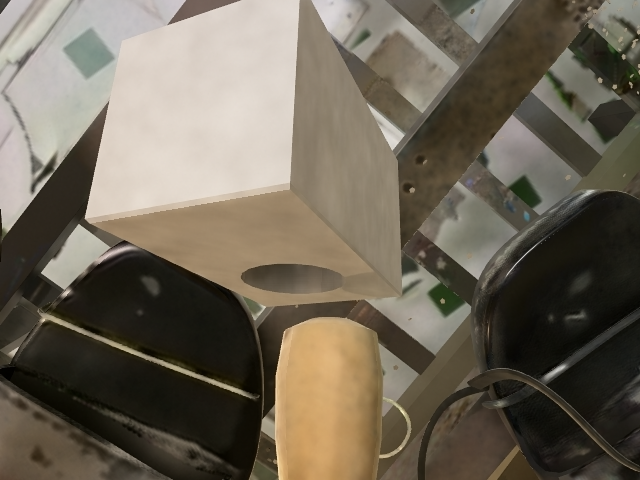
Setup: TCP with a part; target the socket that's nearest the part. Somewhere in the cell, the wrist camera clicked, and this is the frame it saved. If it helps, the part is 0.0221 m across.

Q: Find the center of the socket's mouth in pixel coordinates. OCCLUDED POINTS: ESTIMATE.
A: [293, 280]
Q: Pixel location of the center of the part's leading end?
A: [330, 321]
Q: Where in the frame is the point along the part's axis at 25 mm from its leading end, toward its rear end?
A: [328, 446]
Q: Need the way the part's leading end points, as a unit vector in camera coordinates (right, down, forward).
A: [0.03, -0.93, 0.36]
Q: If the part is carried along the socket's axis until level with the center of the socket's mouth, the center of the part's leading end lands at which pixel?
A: [331, 277]
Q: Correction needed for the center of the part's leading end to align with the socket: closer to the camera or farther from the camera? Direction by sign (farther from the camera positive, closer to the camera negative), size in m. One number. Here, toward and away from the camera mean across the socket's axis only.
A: 0.003
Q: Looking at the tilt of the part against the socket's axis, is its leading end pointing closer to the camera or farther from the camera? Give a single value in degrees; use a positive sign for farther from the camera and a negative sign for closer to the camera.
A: 0
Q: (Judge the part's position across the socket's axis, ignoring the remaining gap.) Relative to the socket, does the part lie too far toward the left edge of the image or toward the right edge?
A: It lies too far toward the right edge.
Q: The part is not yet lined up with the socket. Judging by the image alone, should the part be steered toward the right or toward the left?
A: Toward the left
